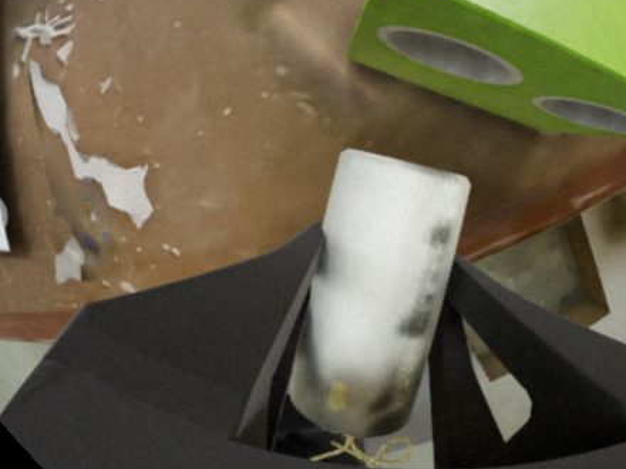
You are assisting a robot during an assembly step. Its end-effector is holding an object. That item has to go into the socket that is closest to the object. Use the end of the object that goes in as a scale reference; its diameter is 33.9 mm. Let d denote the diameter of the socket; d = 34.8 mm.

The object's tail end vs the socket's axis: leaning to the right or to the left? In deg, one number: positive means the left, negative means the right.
-5.2

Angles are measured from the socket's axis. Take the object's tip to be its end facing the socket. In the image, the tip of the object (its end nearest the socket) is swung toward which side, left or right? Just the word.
left

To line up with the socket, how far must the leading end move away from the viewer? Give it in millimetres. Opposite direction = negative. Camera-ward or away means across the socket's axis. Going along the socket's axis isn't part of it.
1

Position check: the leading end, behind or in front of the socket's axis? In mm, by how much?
1 mm in front

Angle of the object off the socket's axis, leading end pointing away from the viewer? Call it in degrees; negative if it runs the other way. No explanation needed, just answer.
5.7

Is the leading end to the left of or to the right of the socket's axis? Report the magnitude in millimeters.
2 mm left

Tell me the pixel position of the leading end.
(406, 164)

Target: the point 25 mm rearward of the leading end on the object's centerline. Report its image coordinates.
(384, 257)

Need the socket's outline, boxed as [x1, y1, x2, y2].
[386, 31, 512, 81]

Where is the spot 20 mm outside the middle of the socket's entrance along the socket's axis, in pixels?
(424, 130)

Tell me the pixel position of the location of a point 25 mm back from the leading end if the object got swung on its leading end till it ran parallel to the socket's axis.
(376, 252)

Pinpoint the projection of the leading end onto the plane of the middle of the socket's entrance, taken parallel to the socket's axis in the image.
(443, 56)
